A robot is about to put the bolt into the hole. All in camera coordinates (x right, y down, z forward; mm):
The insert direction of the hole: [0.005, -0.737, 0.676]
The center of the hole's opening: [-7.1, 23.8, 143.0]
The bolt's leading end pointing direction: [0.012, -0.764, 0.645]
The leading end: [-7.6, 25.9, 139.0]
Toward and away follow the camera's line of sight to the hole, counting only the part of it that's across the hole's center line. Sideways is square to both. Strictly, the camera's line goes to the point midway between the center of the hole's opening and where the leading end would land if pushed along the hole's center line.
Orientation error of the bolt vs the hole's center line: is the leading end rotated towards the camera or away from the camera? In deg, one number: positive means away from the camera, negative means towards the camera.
-2
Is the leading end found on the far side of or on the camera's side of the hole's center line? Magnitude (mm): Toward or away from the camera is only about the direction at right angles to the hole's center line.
1.5 mm to the camera's side
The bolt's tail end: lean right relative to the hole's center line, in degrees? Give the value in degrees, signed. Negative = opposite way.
0
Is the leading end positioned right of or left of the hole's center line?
Left
